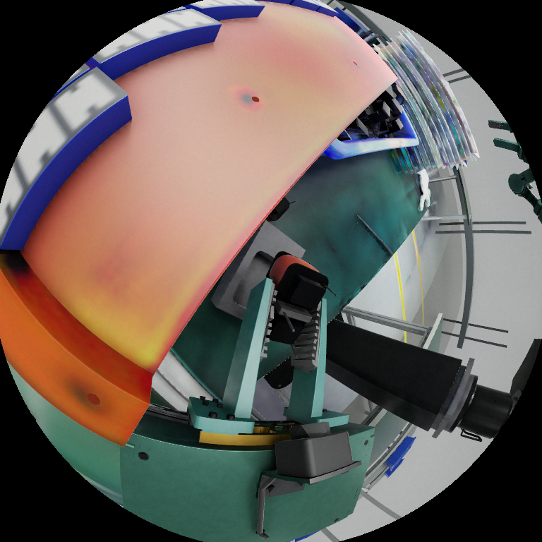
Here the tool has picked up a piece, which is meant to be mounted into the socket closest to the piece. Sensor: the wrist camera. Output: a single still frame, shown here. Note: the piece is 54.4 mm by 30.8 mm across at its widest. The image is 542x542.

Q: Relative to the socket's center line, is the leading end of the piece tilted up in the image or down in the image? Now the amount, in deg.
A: Up, 19.4°

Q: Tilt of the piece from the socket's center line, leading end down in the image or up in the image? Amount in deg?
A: Up, 19.4°

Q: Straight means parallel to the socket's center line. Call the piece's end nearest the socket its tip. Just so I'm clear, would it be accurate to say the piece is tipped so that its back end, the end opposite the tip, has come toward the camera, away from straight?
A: Yes

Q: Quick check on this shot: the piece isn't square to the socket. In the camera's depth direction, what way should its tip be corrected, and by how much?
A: Toward the camera, 8.6°
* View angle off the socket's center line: 24.4°
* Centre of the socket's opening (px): (258, 282)
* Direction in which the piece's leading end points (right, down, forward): [-0.21, -0.34, 0.92]

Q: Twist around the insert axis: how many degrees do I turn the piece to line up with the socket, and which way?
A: 10.1°, clockwise

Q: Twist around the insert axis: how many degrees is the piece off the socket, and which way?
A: 10.1°, counterclockwise
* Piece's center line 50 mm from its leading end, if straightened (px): (326, 301)
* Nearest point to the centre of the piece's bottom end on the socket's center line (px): (280, 288)
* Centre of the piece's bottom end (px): (280, 288)
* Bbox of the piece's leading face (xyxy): [248, 248, 312, 321]

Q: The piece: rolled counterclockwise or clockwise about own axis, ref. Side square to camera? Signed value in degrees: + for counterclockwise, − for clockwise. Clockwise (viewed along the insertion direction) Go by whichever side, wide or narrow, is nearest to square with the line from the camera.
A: 34.7
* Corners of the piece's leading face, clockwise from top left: (279, 248), (312, 264), (281, 321), (248, 311)
